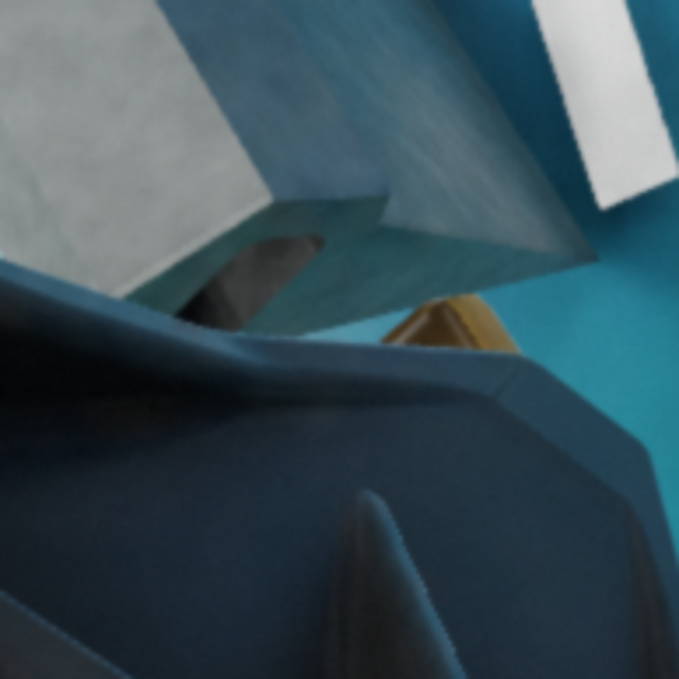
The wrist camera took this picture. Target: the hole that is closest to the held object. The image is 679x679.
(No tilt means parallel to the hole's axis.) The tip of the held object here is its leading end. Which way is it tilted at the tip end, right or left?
left
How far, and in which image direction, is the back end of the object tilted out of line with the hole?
2° to the right
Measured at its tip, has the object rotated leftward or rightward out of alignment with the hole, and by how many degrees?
Leftward, 2°
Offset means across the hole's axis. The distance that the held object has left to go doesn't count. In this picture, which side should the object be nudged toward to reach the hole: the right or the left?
It should be nudged toward the left.
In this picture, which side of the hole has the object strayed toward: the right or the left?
It has strayed toward the right.
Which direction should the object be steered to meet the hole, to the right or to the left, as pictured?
It should be steered to the left.
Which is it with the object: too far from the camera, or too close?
Too far from the camera, 2.2 mm.
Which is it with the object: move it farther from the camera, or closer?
Move it closer to the camera, 2.2 mm.
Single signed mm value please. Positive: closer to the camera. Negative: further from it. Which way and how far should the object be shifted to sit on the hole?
2.2
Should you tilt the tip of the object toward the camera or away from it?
away
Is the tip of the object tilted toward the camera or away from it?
toward
